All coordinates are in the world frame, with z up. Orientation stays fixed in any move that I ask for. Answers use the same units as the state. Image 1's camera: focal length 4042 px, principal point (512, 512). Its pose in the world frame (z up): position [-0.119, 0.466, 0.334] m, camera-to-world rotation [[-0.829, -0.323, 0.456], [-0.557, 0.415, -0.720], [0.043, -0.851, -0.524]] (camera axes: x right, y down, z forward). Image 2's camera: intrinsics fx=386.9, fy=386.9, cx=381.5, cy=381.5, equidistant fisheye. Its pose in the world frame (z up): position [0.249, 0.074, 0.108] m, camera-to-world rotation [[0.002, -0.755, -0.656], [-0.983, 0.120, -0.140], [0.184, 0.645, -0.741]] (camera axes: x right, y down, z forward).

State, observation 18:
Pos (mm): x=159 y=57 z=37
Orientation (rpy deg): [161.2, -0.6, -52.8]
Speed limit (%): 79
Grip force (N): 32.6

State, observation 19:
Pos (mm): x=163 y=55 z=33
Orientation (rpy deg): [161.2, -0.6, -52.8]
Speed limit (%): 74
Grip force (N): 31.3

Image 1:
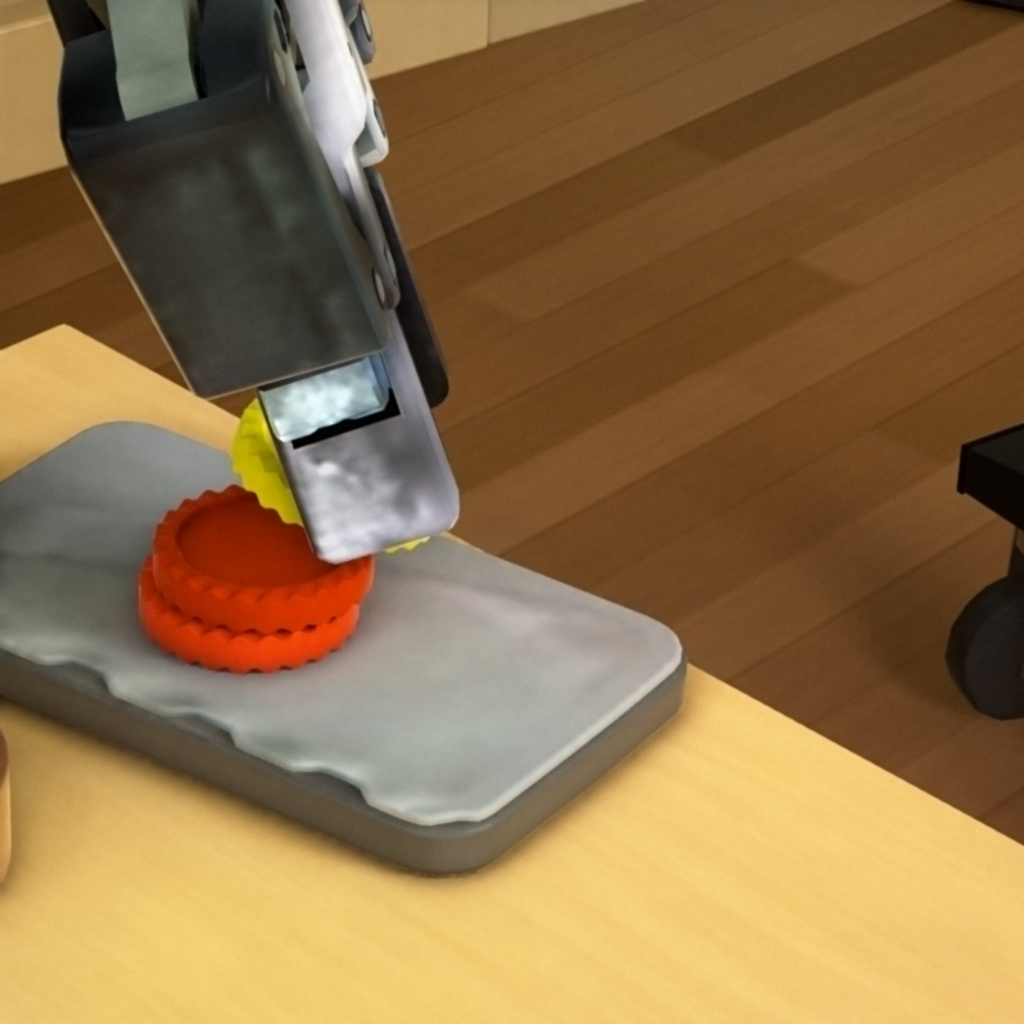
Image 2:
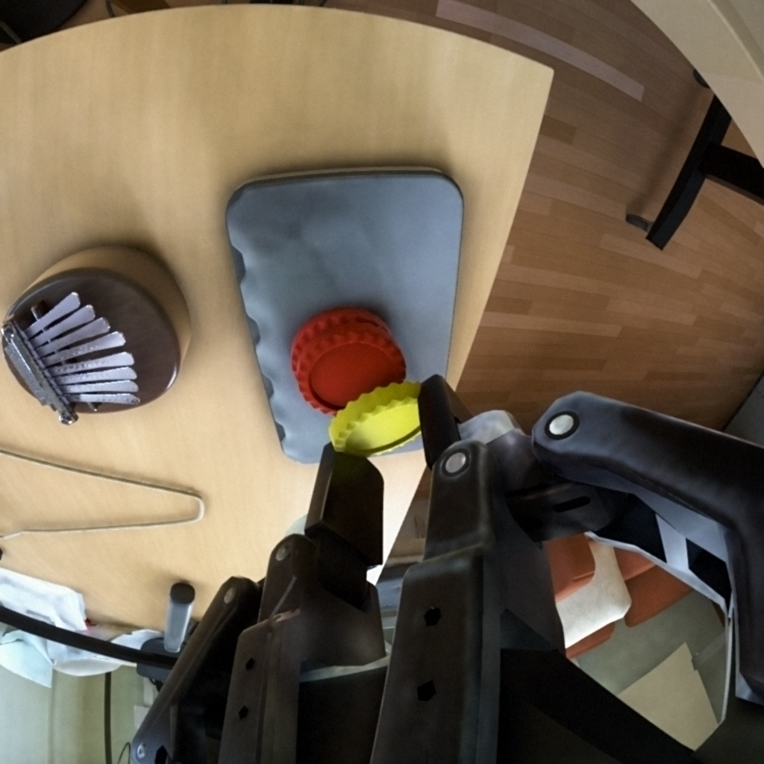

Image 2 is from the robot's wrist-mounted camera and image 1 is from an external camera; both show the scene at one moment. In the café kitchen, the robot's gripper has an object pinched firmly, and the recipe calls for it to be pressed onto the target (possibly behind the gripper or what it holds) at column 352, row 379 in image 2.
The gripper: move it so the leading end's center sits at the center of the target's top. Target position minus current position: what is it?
x=7 y=7 z=-8
